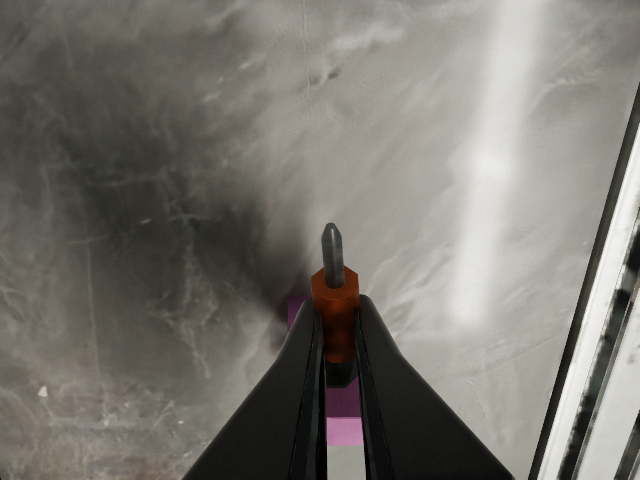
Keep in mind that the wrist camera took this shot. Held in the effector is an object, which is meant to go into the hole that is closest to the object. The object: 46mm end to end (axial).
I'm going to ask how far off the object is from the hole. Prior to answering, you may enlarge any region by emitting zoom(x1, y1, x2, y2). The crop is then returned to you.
zoom(230, 240, 460, 470)
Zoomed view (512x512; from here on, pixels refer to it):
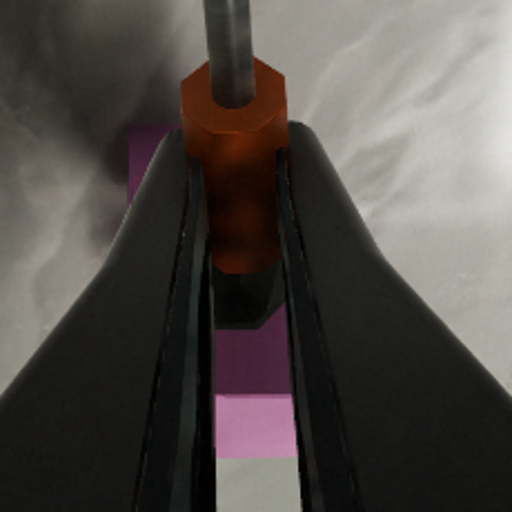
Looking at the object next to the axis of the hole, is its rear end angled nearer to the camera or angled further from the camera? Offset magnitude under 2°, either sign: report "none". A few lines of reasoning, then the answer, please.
Leading end at x=244, y=235
30 mm back along its center line: x=231, y=71
If it were straight, that would be at x=264, y=128
The difference has a component of 54.9 px further from the camera
At about 8.02 px/mm, that's 54.9 / 8.02 = 6.8 mm
Its rear end leans asin(6.8 / 30) = 13° that way, so its leading end points nearer to the camera
=> further
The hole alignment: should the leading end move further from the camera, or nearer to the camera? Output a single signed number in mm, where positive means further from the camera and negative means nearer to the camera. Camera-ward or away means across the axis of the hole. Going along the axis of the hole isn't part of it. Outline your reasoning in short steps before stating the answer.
Leading end at x=244, y=235, hole at x=231, y=274
Gap along the axis ≈ 20.2 mm
Pushed straight in, it lands at x=233, y=291
Its miss has a component of 16.3 px nearer to the camera
Scale that way ≈ 6.87 px/mm
Offset = 16.3 / 6.87 = 2.4 mm
=> 2.4
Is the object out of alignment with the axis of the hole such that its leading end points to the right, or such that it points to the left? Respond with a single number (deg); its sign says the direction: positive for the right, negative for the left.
9
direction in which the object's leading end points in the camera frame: [0.07, 0.72, 0.69]
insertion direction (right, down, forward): [-0.05, 0.52, 0.85]
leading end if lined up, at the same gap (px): x=242, y=217
